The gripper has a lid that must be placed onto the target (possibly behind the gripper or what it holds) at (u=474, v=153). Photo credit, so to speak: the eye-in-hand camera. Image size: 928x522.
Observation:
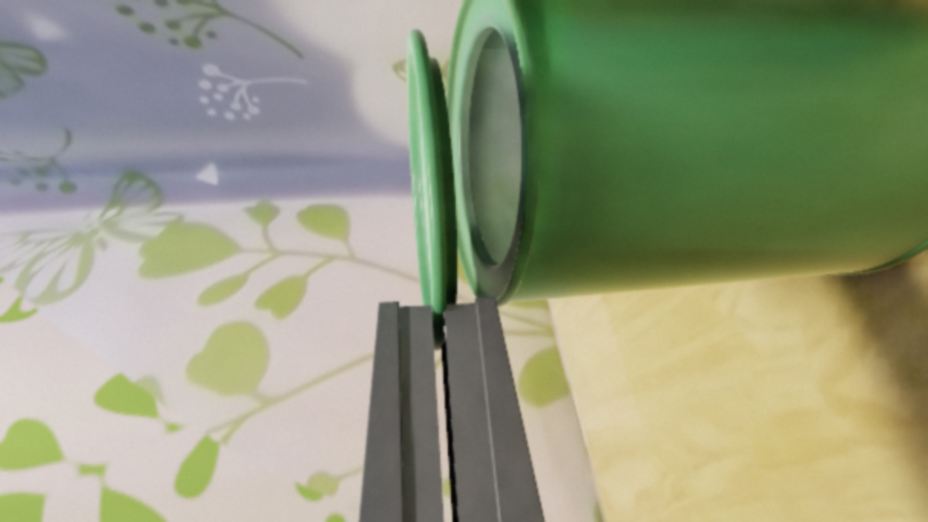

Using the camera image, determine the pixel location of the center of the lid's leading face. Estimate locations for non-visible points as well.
(440, 196)
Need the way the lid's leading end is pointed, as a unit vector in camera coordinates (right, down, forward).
[0.99, -0.08, 0.08]
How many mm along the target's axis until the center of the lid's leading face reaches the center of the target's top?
16.1 mm
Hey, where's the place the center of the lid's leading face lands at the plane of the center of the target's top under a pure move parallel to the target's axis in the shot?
(493, 193)
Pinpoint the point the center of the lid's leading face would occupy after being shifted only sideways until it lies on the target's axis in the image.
(426, 155)
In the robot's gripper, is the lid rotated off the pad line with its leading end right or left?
right
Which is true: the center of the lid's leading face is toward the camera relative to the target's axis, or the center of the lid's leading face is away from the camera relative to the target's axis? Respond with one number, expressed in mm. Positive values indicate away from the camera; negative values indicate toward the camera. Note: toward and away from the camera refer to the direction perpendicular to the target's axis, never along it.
-21.3
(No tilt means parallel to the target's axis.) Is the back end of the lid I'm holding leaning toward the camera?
No.
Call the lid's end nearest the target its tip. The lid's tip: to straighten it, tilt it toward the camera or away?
Away, by 5°.
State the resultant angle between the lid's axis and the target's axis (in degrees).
5°
